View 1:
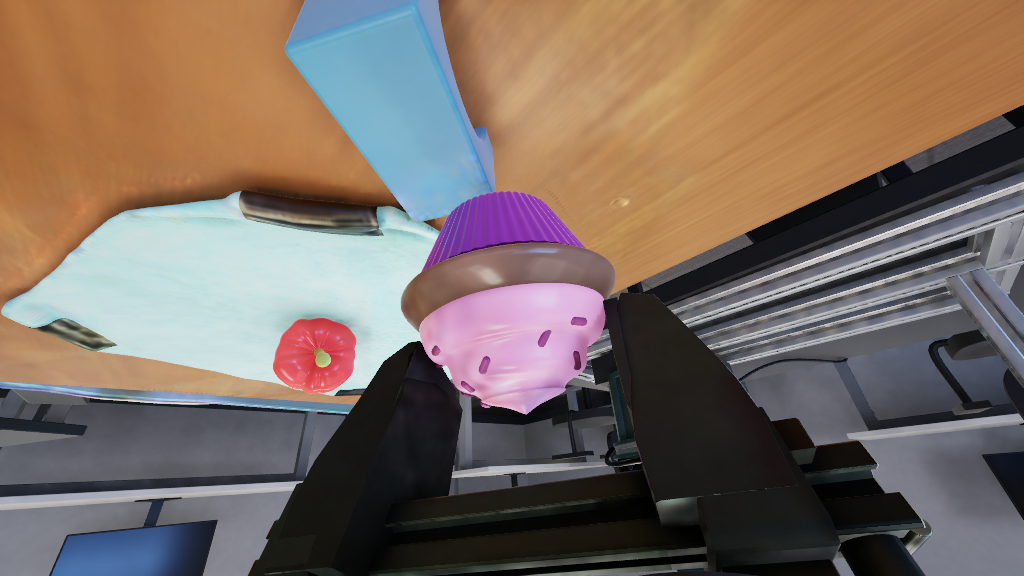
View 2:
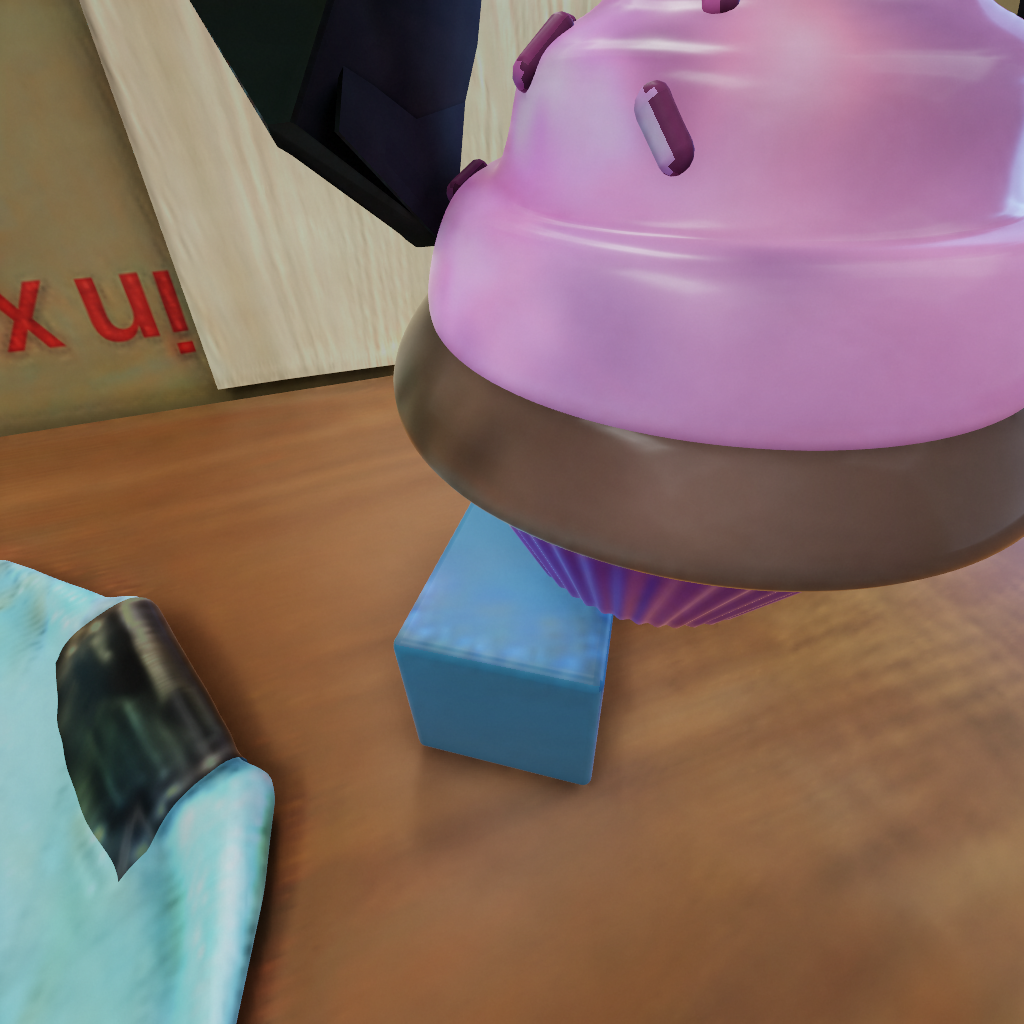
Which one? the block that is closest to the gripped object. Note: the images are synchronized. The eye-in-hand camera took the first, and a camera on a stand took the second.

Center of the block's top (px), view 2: (537, 529)
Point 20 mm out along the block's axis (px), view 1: (409, 202)
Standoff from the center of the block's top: 17.0 mm
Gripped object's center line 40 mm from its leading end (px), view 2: (741, 134)
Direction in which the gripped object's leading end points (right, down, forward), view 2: [0.02, 0.72, 0.70]
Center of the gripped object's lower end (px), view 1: (498, 222)
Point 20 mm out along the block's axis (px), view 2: (537, 430)
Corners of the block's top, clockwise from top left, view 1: (279, 51), (414, 4), (497, 206), (414, 225)
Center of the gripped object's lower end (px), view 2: (646, 530)
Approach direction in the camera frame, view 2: [0.03, 0.80, 0.60]

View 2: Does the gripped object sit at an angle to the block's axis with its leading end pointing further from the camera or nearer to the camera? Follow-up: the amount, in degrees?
Further, 7°

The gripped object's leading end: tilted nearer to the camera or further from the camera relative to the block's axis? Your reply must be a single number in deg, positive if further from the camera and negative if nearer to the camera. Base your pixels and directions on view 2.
7
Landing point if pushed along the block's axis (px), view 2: (631, 620)
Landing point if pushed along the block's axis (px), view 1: (495, 178)

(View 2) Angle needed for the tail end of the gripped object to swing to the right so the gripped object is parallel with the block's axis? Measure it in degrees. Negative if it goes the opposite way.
-1

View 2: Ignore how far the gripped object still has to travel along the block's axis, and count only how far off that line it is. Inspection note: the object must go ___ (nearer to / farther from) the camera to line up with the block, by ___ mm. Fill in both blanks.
Farther from, 19.3 mm

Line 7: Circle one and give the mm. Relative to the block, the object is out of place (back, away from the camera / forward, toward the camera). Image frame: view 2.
Forward, toward the camera, 19.3 mm
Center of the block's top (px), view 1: (414, 147)

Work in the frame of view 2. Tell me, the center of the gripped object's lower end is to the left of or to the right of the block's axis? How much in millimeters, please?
Right, 16.0 mm
